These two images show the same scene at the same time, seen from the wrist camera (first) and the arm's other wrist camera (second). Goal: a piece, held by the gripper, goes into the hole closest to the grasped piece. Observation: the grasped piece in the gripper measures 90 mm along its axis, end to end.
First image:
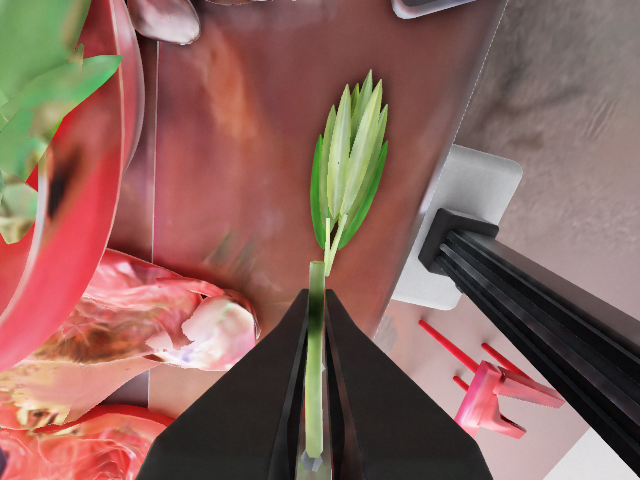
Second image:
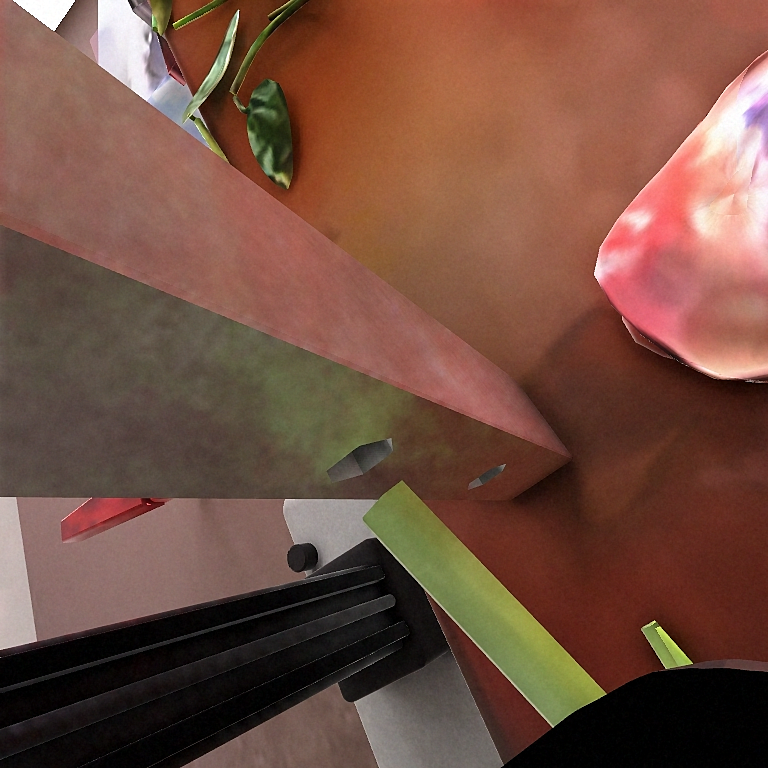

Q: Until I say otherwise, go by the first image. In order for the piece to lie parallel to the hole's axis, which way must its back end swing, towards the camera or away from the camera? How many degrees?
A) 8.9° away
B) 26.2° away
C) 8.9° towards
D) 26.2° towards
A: C
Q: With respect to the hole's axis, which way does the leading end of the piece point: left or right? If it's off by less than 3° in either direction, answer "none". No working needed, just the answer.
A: Right
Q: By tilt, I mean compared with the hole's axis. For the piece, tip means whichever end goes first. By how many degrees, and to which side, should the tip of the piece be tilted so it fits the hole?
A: 12.7° to the left
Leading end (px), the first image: (314, 450)
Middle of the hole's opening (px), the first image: (311, 459)
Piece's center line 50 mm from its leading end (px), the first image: (315, 351)
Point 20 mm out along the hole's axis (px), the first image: (319, 431)
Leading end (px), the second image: (381, 501)
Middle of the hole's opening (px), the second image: (361, 461)
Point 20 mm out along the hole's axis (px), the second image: (435, 602)
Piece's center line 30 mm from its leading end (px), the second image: (558, 697)
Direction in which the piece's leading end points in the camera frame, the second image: [-0.67, -0.68, 0.29]
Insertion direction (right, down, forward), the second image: [-0.46, -0.78, 0.43]
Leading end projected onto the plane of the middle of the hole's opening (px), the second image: (361, 461)
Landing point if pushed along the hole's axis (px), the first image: (311, 458)
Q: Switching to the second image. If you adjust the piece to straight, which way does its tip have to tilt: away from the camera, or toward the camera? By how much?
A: Away from the camera, 6.3 degrees
